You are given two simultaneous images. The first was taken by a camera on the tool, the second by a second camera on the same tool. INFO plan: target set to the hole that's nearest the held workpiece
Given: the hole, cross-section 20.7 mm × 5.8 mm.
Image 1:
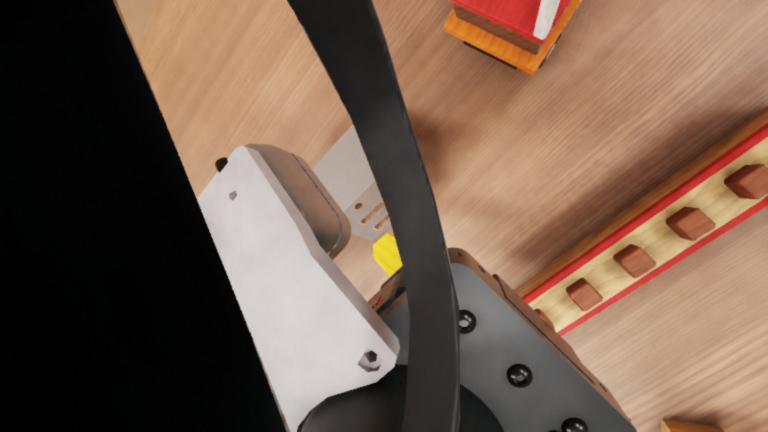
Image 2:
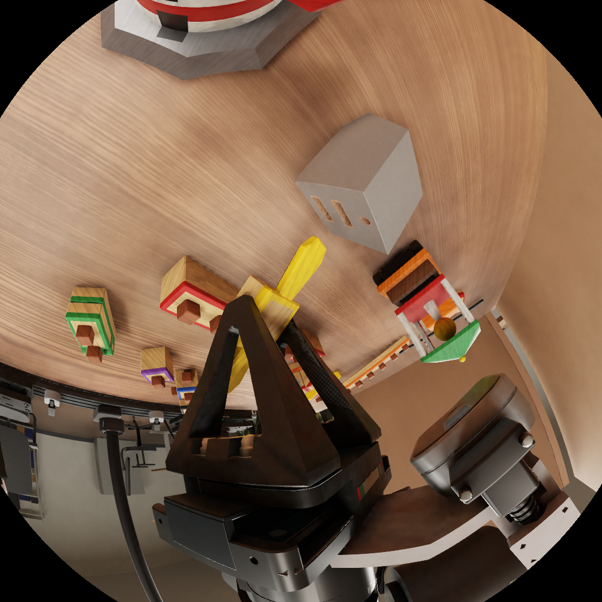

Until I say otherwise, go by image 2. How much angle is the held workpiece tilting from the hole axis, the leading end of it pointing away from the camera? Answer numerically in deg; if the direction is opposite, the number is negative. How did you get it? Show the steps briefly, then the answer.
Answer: If it were straight, the held workpiece would be seen about 73° from end-on
It's seen about 78° from end-on
Its back end leans 78 - 73 = 5° further from the camera, so its leading end points nearer to the camera
=> -5

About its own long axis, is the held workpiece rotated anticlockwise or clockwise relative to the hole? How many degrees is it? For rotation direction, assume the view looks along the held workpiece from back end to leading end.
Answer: Clockwise, 9°

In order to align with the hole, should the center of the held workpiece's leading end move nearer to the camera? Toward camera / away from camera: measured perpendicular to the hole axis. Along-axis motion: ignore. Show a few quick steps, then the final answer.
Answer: Image 2: leading end at [320, 241], hole at [342, 214]
Image 1: leading end at [380, 239], hole at [373, 213]
Let g be the gap along the axis, d the offset away from image 2's camera, and s the offset to the right in image 2
s ≈ -1.3 mm
In image 2 it looks 17.7 mm out along the axis: 0.91 g + 0.42 d = 17.7
In image 1 it looks -3.8 mm across the axis (right is positive): 0.95 d + 0.31 s = -3.8
Solving: g = 21.1 mm, d = -3.6 mm
=> No

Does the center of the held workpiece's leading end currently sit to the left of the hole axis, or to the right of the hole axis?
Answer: Left
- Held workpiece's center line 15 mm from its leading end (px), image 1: [392, 257]
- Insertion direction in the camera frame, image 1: [-0.40, -0.70, 0.59]
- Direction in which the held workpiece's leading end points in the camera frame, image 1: [-0.48, -0.67, 0.57]
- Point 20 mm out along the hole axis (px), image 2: [322, 243]
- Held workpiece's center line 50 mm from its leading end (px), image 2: [263, 324]
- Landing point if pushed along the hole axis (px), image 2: [342, 210]
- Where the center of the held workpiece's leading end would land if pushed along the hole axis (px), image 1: [368, 215]
